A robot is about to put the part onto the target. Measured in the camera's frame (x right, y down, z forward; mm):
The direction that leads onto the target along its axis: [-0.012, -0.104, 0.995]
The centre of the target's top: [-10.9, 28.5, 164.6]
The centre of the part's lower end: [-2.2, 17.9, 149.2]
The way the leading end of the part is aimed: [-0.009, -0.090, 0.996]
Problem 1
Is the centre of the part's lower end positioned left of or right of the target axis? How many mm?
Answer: Right, 8.5 mm
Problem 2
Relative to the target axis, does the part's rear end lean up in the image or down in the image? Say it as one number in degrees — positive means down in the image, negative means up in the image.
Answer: -1
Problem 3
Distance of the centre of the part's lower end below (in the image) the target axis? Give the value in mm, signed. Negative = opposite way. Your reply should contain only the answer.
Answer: -12.1
